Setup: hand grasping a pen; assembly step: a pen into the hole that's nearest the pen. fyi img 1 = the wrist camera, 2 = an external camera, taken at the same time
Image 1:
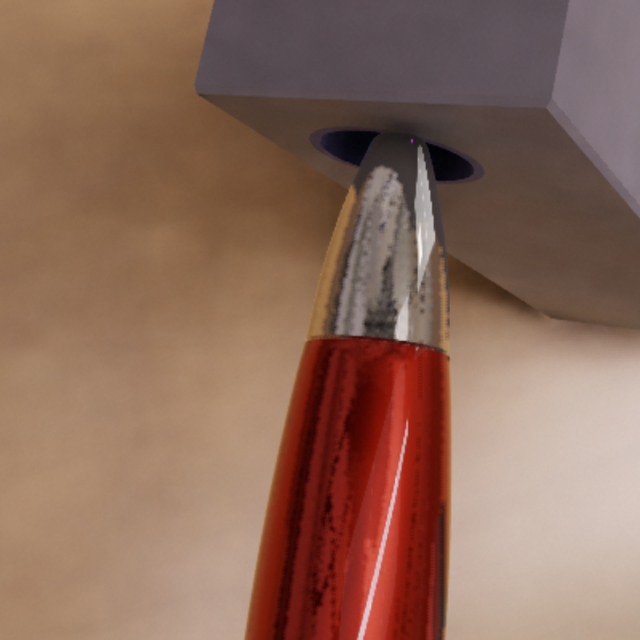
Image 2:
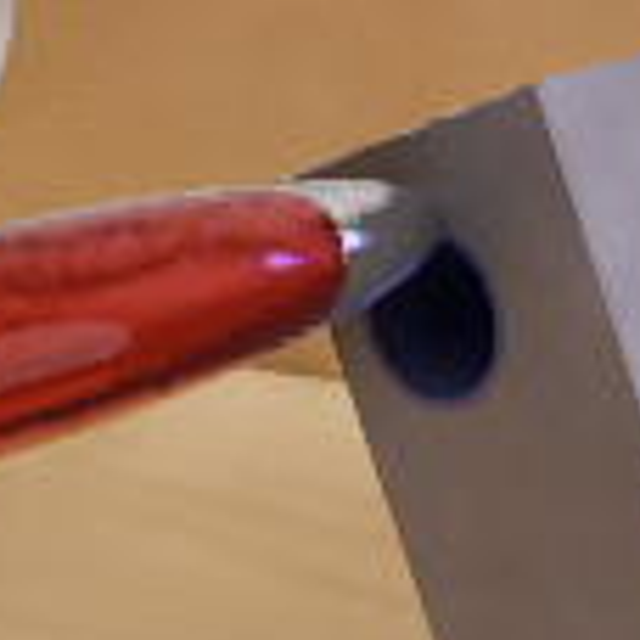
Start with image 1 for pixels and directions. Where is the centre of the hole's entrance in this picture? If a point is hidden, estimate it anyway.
(396, 157)
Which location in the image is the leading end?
(400, 138)
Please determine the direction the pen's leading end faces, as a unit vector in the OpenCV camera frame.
[0.10, -0.97, 0.20]
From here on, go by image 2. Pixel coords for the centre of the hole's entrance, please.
(430, 316)
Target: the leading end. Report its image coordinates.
(429, 219)
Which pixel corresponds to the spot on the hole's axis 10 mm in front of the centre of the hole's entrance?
(329, 348)
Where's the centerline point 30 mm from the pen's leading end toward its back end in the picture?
(130, 306)
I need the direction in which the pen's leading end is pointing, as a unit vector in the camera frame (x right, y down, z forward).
[0.48, -0.22, 0.85]
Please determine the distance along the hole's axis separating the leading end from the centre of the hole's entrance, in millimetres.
0.5 mm
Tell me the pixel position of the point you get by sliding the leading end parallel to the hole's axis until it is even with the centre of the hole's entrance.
(434, 217)
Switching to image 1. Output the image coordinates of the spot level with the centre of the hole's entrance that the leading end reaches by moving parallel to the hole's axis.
(401, 131)
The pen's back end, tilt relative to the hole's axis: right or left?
Right
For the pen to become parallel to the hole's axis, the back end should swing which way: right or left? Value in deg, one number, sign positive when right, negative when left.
-5
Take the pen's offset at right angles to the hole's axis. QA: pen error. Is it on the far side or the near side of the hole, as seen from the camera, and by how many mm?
Near side, 7.3 mm
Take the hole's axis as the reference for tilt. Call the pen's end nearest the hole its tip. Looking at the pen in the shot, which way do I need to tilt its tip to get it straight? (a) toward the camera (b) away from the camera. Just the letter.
a
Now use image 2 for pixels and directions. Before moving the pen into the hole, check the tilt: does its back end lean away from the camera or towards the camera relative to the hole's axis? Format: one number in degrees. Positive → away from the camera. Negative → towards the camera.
-6
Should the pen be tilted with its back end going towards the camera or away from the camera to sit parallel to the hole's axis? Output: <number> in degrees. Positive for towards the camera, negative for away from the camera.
-6
